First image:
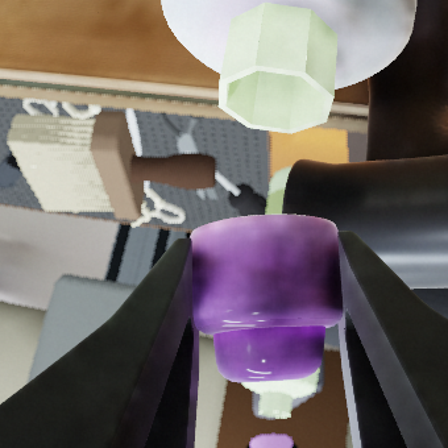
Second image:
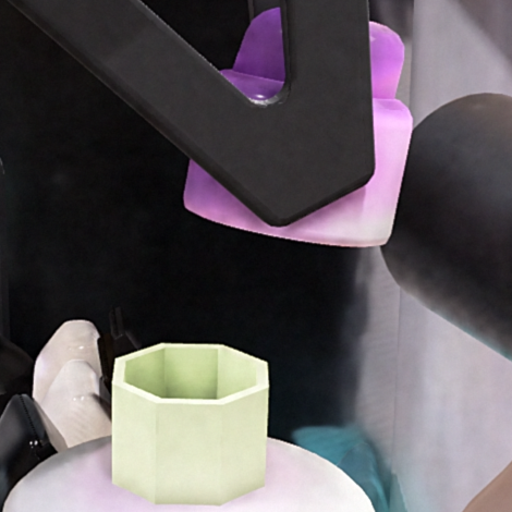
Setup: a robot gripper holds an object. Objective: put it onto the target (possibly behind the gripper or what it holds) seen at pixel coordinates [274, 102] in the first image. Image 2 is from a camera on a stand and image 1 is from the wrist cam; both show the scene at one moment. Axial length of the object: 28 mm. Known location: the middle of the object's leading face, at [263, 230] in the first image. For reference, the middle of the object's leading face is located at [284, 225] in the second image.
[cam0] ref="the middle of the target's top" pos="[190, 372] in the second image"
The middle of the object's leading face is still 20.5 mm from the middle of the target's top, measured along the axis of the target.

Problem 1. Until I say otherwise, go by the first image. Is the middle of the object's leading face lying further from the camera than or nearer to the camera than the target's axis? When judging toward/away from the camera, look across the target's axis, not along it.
further
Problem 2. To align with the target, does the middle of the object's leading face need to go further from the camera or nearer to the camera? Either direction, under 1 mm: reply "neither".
nearer
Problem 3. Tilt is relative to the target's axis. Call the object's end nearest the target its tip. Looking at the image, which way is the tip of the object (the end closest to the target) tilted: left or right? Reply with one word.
left
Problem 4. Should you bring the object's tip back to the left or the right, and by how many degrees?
The right, 11.1°
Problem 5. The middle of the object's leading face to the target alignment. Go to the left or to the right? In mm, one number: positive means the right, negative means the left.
-1.3
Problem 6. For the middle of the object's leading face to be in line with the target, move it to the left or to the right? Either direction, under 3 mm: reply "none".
none
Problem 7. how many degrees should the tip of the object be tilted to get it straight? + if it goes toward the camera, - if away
-9.6°
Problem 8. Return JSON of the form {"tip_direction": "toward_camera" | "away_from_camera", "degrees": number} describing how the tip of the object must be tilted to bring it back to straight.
{"tip_direction": "away_from_camera", "degrees": 9.6}
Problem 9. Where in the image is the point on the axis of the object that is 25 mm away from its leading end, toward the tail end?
[271, 365]
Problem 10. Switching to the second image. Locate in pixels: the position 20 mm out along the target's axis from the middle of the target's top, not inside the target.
[192, 232]
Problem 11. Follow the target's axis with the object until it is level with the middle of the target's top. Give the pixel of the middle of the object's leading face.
[279, 369]
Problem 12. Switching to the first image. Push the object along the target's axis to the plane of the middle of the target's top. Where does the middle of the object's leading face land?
[276, 136]
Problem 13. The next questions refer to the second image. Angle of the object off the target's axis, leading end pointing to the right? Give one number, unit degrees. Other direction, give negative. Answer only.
-9.0
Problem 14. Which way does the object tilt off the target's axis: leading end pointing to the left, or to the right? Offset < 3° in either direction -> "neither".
left
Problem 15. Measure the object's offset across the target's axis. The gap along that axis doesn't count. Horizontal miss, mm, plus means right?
12.0 mm
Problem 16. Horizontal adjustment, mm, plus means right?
-12.0 mm
